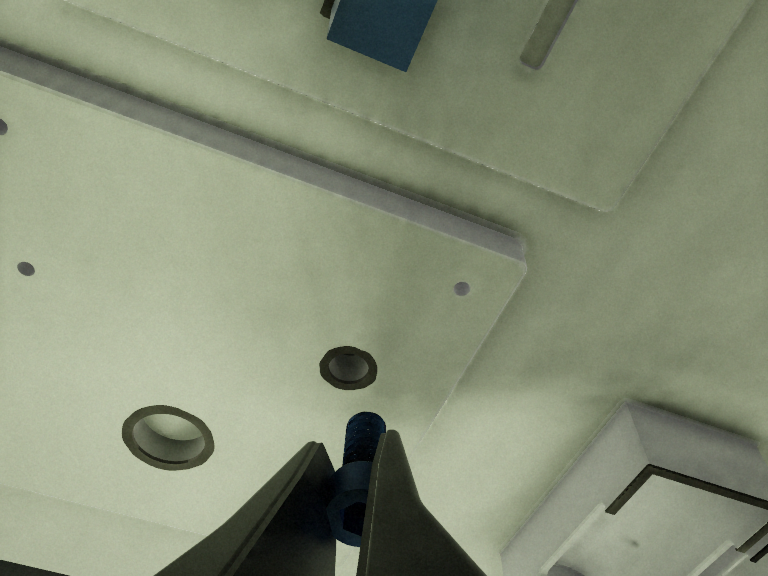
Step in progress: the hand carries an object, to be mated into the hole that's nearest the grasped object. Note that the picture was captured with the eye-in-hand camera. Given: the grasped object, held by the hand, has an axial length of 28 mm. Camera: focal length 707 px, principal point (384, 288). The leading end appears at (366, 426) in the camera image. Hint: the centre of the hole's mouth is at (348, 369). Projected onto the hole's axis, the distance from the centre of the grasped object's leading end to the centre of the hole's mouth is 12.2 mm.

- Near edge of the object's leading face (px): (367, 409)
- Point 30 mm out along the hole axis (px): (339, 476)
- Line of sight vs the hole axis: 41°
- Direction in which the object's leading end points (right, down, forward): [0.01, -0.38, 0.92]
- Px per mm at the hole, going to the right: 4.6
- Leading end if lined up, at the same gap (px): (345, 408)
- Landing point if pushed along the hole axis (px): (368, 387)
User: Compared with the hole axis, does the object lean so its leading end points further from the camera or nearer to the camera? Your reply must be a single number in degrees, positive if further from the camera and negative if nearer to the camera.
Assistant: 12
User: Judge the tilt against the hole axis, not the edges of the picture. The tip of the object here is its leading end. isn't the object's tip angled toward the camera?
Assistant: no
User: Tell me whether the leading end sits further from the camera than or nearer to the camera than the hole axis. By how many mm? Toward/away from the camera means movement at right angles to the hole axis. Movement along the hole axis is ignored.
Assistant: Further, 5.0 mm
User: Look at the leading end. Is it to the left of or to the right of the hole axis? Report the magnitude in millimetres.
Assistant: Right, 4.6 mm
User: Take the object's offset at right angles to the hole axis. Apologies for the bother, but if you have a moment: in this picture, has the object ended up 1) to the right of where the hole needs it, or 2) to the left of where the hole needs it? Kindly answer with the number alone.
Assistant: 1
